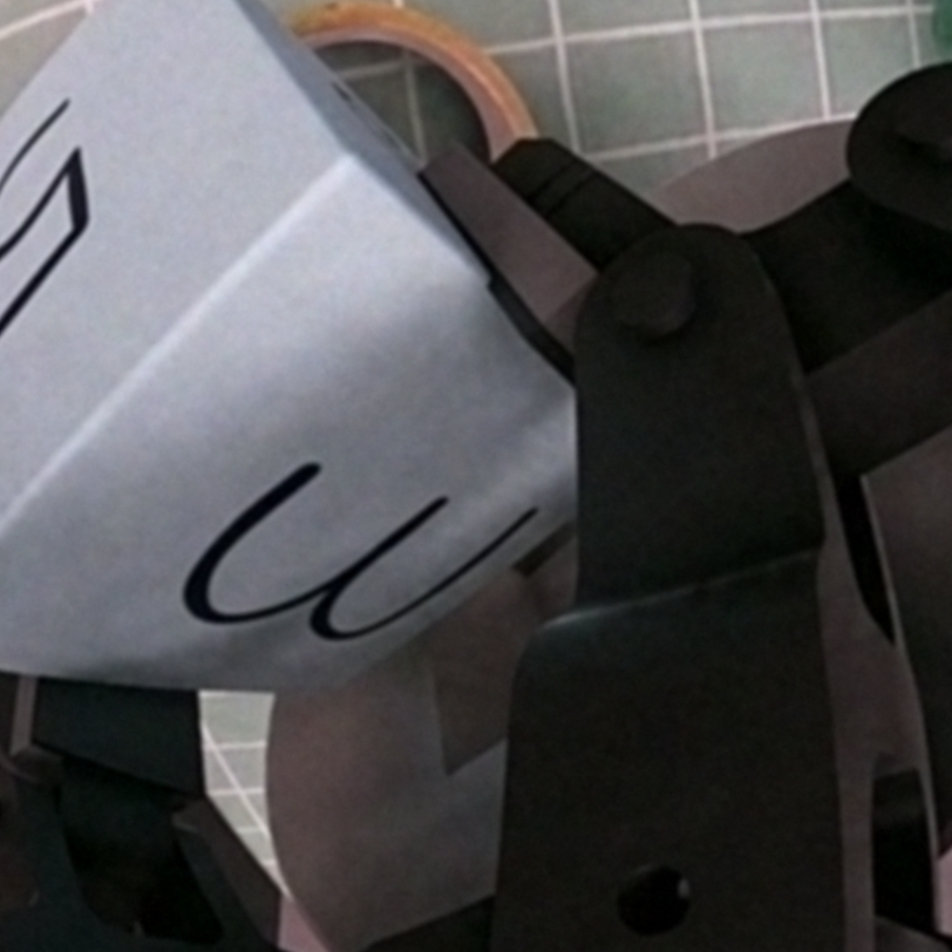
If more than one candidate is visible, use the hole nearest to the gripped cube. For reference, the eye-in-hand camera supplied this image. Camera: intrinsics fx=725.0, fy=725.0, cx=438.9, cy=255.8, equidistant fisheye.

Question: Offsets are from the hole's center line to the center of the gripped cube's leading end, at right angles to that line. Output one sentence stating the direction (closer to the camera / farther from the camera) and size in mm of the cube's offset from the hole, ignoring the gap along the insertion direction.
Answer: The cube is 18.7 mm farther from the camera.
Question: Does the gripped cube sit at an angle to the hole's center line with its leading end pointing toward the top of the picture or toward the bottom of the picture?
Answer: up
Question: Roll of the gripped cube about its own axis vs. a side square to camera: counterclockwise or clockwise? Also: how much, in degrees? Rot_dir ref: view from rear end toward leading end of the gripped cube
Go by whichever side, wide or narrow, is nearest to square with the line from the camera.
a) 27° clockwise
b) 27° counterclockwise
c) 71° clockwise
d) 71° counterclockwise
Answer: a
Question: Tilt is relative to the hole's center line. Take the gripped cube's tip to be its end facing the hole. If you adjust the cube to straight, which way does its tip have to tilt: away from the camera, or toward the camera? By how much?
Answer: Toward the camera, 34 degrees
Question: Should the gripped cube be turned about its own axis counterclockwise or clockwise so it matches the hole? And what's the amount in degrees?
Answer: 1° counterclockwise
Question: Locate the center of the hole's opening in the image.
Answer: (570, 482)
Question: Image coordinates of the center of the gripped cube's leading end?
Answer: (383, 413)
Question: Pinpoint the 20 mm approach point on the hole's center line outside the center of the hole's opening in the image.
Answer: (479, 409)
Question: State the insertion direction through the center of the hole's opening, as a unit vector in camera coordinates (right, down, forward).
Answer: [0.73, 0.65, 0.22]
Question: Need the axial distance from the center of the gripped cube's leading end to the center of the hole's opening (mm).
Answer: 25.1
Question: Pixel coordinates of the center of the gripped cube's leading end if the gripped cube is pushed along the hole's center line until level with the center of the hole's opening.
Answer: (489, 494)
